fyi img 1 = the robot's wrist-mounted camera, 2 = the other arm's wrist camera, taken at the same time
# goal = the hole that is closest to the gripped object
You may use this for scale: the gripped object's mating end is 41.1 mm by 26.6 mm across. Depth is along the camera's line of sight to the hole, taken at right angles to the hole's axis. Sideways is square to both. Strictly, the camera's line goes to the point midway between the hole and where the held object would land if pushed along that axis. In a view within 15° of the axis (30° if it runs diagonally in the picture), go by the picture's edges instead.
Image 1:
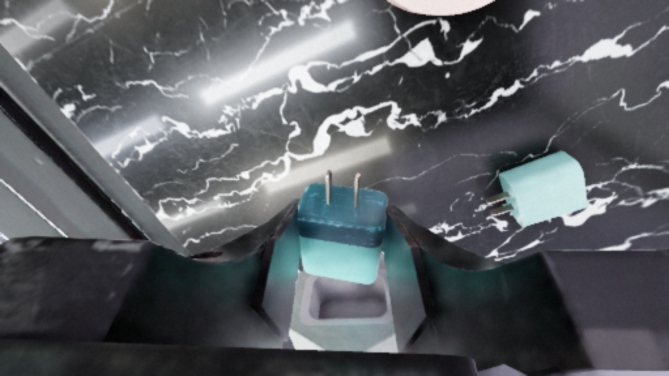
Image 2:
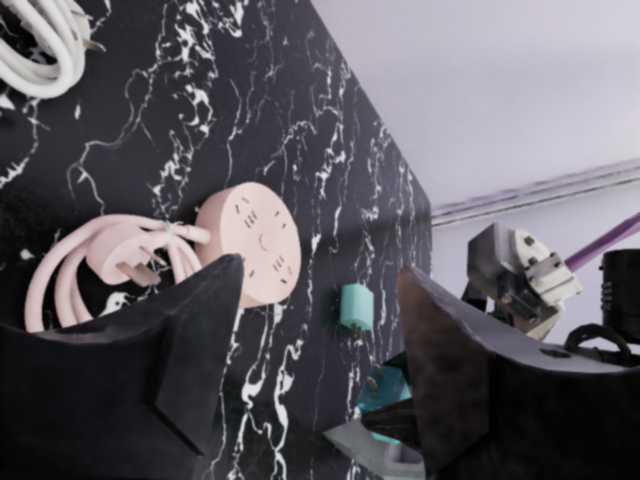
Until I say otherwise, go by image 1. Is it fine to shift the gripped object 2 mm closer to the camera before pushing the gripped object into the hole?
No. Swing the gripped object's tail end 7 deg left and 8 deg farther from the camera, pivoting on its leading end. Twist it 9 deg counterclockwise, as seen from its tail end. Then make that move, and push it straight in.

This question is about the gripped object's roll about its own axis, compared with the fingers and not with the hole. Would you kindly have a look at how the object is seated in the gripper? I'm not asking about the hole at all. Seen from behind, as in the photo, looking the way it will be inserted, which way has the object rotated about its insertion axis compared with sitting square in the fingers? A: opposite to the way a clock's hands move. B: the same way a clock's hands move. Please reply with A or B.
B

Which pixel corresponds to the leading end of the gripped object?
(341, 262)

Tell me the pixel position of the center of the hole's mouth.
(347, 295)

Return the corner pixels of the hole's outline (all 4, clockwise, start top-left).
(314, 276), (383, 272), (388, 317), (307, 319)

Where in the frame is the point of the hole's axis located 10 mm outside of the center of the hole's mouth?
(345, 284)

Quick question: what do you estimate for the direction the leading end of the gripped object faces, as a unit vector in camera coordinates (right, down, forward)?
[0.01, 0.78, 0.62]

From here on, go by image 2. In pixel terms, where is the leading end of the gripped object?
(394, 421)

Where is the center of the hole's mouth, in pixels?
(408, 435)

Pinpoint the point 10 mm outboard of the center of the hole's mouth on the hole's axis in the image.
(403, 430)

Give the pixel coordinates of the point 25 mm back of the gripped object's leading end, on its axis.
(385, 401)

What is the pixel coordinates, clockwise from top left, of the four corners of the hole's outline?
(394, 410), (427, 410), (423, 464), (387, 462)

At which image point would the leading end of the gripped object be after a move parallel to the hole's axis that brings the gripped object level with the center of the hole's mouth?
(405, 435)

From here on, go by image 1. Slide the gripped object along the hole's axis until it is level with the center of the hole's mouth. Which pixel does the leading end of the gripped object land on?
(348, 291)
